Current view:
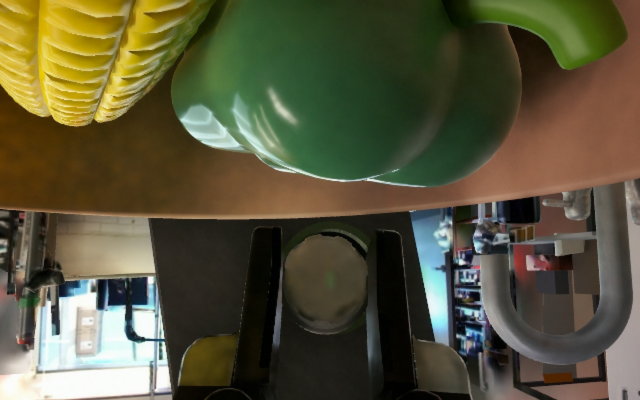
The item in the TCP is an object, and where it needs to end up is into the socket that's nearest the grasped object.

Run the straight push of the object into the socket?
Not yet. Swing the object's rear end 6° toward the bottom of the picture, pivoting on its leading end. Shift the object 2.1 mm right and 2.0 mm toward the top of the picture. Then guide it straight in.

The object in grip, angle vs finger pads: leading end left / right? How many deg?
2° right

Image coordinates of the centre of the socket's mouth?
(331, 277)

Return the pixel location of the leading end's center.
(324, 285)

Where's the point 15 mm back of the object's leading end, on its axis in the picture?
(324, 282)

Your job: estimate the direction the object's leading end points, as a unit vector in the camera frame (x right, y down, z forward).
[0.01, 0.22, 0.97]

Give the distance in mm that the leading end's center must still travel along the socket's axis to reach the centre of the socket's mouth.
Unclear when looking along the axis: about 6 to 22 mm. A side view would settle it.

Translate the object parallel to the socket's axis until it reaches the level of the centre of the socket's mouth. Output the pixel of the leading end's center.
(324, 284)
